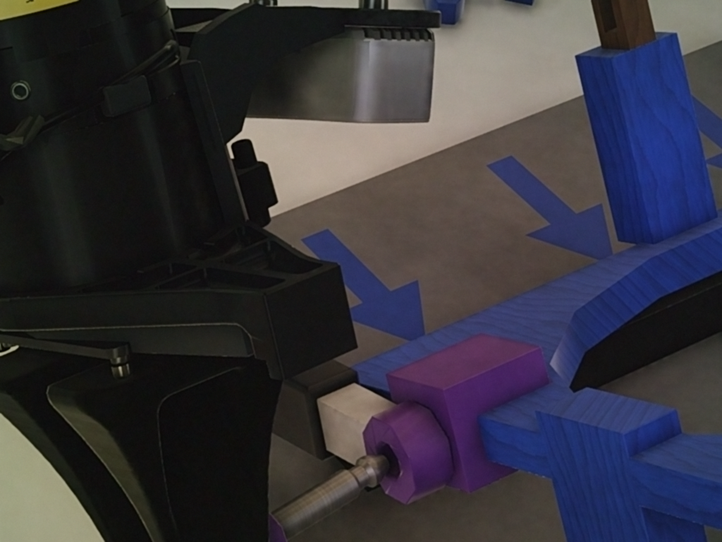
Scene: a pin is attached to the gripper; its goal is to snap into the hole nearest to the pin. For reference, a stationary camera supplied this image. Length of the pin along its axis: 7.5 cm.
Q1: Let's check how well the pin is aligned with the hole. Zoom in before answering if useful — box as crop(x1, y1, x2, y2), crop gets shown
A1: crop(260, 380, 420, 540)
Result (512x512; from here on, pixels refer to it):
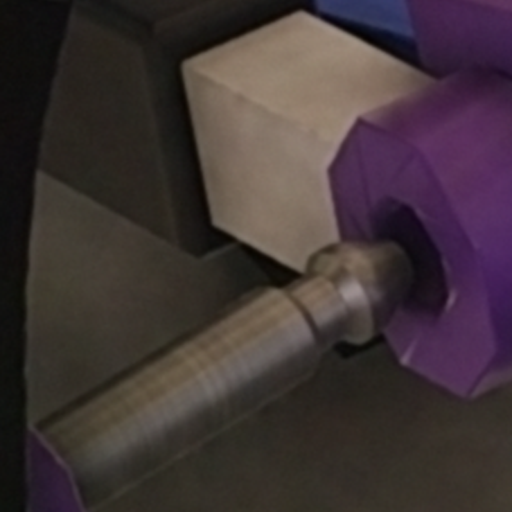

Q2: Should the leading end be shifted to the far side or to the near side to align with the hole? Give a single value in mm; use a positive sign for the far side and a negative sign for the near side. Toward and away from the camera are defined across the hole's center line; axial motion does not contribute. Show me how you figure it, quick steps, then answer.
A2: Leading end at [398, 261], hole at [410, 257]
Gap along the axis ≈ 1.1 mm
Pushed straight in, it lands at [409, 255]
Its miss has a component of 0.0 px to the far side
Scale that way ≈ 5.48 px/mm
Offset = 0.0 / 5.48 = 0.0 mm
Final answer: 0.0

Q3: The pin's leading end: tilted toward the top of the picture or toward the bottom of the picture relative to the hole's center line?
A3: Up

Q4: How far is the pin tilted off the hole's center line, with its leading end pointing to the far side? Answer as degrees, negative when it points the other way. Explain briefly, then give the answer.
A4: Leading end at [398, 261]
30 mm back along its center line: [103, 442]
If it were straight, that would be at [78, 416]
The difference has a component of 9.4 px to the near side
At about 5.12 px/mm, that's 9.4 / 5.12 = 1.8 mm
Its back end leans asin(1.8 / 30) = 3° that way, so its leading end points to the far side
Final answer: 3

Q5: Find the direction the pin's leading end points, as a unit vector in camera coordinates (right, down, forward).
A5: [0.75, -0.42, 0.50]
